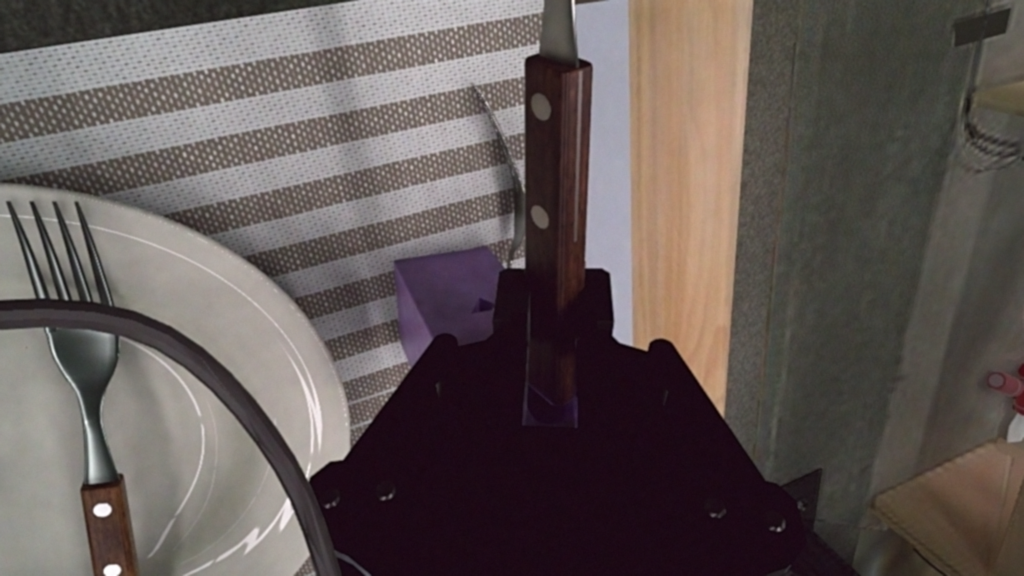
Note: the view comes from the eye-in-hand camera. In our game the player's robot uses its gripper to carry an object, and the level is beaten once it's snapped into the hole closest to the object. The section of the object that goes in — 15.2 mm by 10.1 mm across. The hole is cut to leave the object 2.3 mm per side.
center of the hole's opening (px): x=550, y=400
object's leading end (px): x=551, y=391
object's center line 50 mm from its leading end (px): x=555, y=243
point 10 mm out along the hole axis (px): x=551, y=371
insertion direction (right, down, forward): [0.00, 0.89, 0.45]
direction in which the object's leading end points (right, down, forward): [0.02, 0.80, 0.60]
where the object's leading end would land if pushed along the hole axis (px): x=551, y=401

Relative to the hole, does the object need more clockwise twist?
Yes.

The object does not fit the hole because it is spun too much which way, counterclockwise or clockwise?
counterclockwise

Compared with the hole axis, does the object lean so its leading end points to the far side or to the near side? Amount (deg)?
far side, 11°

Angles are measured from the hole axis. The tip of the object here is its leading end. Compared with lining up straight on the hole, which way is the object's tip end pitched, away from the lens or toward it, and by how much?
Away from the lens, 11°

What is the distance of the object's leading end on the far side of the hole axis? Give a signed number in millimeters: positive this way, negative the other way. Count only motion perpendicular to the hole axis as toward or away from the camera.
-0.4

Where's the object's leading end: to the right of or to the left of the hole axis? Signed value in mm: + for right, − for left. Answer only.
+0.3

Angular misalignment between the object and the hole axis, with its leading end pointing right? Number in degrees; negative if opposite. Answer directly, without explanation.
0

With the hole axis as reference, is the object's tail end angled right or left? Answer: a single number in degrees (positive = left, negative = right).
0
